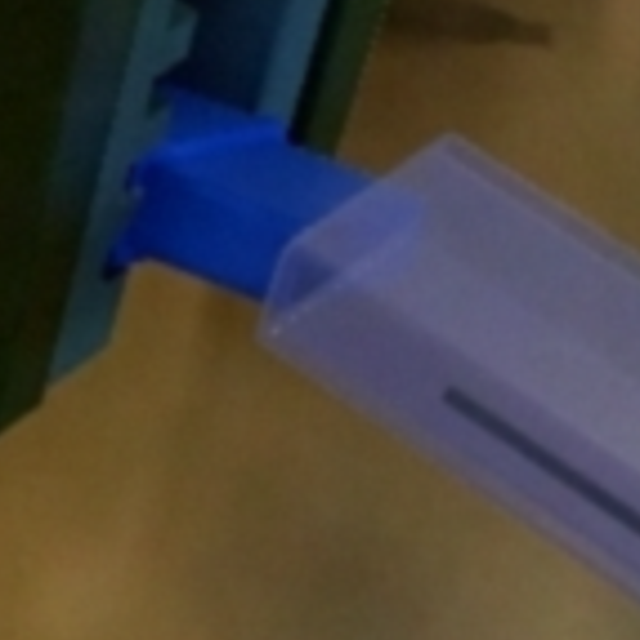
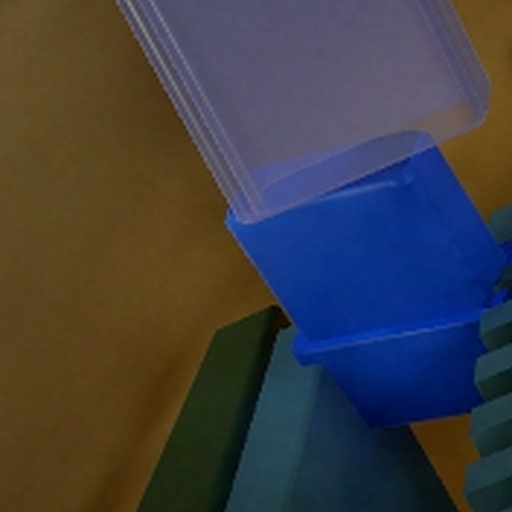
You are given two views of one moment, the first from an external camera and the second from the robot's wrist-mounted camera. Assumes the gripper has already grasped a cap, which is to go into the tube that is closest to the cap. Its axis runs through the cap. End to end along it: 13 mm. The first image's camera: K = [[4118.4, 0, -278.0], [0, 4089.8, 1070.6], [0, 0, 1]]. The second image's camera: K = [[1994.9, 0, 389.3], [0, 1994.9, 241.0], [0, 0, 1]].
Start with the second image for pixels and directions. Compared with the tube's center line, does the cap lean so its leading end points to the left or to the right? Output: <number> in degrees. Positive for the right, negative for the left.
-4
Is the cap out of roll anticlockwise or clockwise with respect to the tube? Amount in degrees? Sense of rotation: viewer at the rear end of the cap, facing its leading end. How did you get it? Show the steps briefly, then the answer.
Across its leading end, its midline runs from (229, 194) to (419, 148)
Matched to the tube, that would run from (222, 217) to (423, 126)
So it's rolled about 19° anticlockwise
Answer: Anticlockwise, 19°
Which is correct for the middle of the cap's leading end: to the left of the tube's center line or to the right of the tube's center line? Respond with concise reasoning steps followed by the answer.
Leading end at (321, 172), tube at (367, 155)
Gap along the axis ≈ 0.9 mm
Pushed straight in, it lands at (312, 154)
Its miss has a component of 48.8 px to the left
Scale that way ≈ 25.19 px/mm
Offset = 48.8 / 25.19 = 1.9 mm
Answer: Left
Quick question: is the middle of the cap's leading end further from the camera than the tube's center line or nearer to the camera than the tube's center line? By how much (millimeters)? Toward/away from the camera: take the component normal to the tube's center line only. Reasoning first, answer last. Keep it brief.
The second image: leading end at (321, 172), tube at (367, 155)
The first image: leading end at (359, 254), tube at (353, 234)
Let g be the gap along the axis, d the offset away from the second image's camera, and s the offset to the right in the second image
s ≈ -1.9 mm
In the second image it looks -0.3 mm out along the axis: 0.96 g - 0.28 d = -0.3
In the first image it looks 0.5 mm across the axis (down is positive): 0.55 d + 0.83 s = 0.5
Solving: g = 0.8 mm, d = 3.8 mm
Answer: Further, 3.8 mm
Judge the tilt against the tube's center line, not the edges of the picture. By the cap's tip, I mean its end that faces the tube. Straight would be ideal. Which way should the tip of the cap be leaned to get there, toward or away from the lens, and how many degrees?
Away from the lens, 13°
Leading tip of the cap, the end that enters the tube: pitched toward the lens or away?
Toward the lens
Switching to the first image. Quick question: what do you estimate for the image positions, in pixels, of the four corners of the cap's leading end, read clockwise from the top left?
(303, 226), (435, 195), (412, 282), (281, 316)
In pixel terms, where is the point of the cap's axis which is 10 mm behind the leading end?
(146, 171)
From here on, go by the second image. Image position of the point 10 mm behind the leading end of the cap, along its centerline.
(432, 340)
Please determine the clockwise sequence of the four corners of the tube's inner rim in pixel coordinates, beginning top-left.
(266, 184), (480, 91), (476, 124), (253, 220)
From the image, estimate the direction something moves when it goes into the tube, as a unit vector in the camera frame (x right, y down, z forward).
[-0.44, -0.84, -0.33]
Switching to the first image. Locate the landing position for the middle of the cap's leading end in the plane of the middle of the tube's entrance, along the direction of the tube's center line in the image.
(377, 266)
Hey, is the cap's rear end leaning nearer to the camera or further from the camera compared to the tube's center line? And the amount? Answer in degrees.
Further, 8°
